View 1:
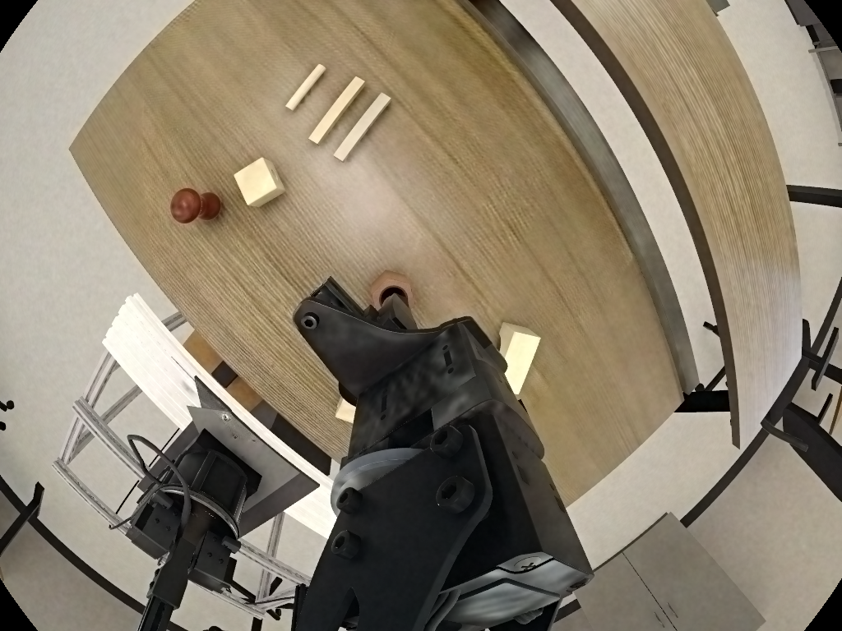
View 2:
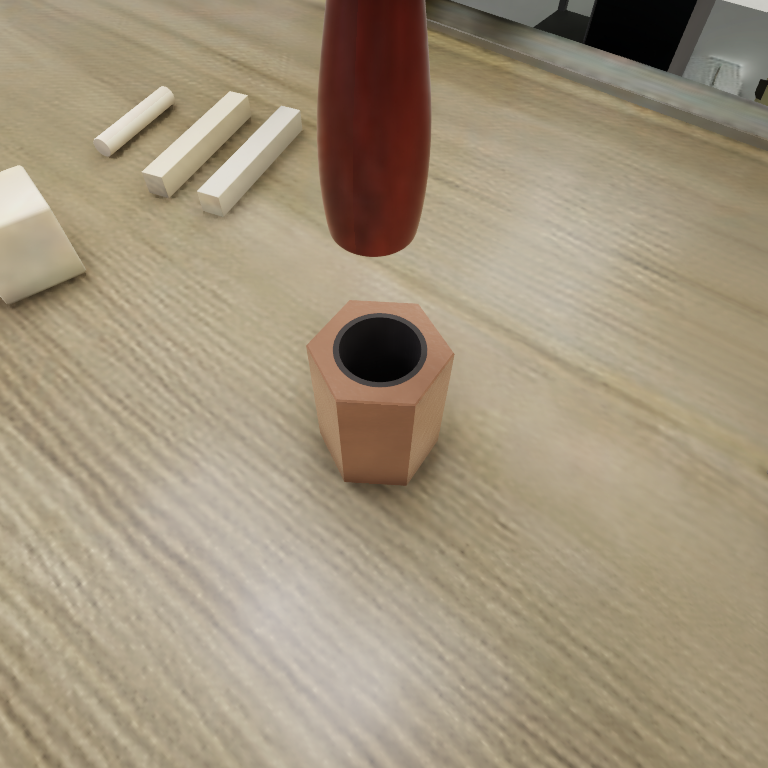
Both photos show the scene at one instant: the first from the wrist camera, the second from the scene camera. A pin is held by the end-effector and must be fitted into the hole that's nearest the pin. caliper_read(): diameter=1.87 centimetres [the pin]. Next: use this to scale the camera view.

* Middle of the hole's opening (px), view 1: [393, 299]
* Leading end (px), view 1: [394, 306]
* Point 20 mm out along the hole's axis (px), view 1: [395, 306]
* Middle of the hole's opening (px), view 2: [380, 348]
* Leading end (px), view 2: [372, 228]
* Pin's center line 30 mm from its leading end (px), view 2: [374, 64]
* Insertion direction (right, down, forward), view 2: [-0.01, 0.57, 0.82]
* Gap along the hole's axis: 33 mm
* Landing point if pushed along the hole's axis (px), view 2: [373, 339]
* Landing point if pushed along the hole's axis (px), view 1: [392, 295]
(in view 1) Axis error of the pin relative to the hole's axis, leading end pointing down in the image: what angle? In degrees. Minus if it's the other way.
-1
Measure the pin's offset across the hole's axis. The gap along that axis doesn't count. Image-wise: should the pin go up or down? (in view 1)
Down
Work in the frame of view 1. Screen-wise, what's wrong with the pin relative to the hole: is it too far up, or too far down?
It's too far up on the screen.
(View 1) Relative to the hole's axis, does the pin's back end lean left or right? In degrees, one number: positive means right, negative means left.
0
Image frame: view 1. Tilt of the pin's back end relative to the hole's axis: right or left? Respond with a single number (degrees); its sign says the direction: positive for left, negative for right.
0
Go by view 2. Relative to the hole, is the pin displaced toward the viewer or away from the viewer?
Away from the viewer
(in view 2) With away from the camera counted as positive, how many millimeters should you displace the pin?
-3 mm
